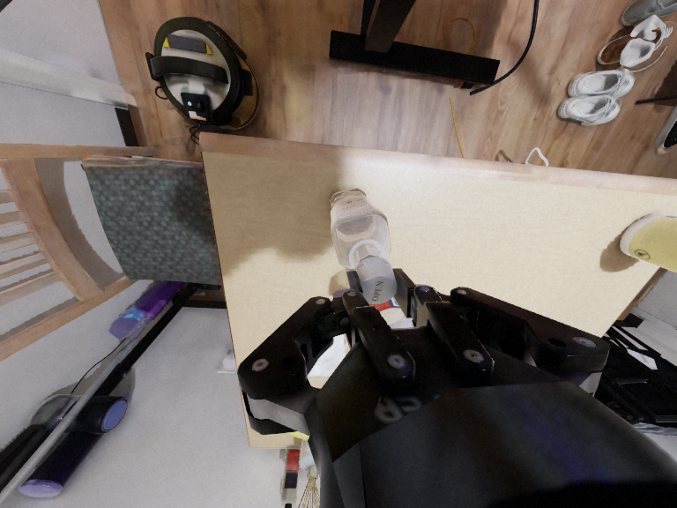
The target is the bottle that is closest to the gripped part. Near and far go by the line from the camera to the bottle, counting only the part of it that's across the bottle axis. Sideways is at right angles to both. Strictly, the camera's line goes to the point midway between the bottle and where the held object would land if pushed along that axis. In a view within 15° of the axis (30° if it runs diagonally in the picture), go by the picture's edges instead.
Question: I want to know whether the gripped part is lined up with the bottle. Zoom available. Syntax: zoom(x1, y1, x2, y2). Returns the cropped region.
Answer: zoom(340, 220, 440, 320)
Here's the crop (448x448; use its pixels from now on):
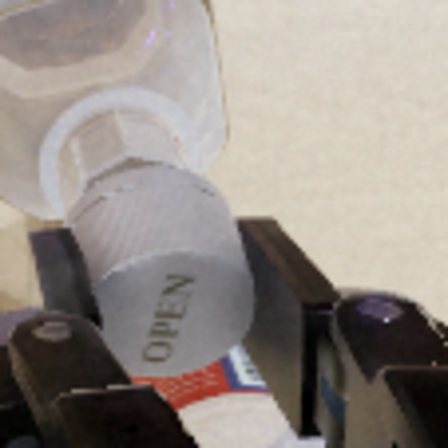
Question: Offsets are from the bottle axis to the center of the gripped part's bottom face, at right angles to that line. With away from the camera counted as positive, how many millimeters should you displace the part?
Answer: -2.7 mm
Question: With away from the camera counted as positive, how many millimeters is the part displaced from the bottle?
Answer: 2.7 mm
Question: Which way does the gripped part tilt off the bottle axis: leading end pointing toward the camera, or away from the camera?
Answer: Toward
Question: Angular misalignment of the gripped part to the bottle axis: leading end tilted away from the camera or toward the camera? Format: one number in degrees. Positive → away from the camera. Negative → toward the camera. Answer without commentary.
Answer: -10
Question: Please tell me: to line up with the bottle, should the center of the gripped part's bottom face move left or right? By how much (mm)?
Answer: 0.0 mm
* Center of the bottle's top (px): (137,211)
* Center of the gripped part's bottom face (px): (145,234)
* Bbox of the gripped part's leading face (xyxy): [59, 166, 231, 295]
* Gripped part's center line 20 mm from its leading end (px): (167,314)
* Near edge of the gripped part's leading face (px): (122,171)
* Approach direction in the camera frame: [-0.04, -0.43, 0.90]
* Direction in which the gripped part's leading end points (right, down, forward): [-0.05, -0.59, 0.81]
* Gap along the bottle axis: 4.0 mm
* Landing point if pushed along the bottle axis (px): (141,223)
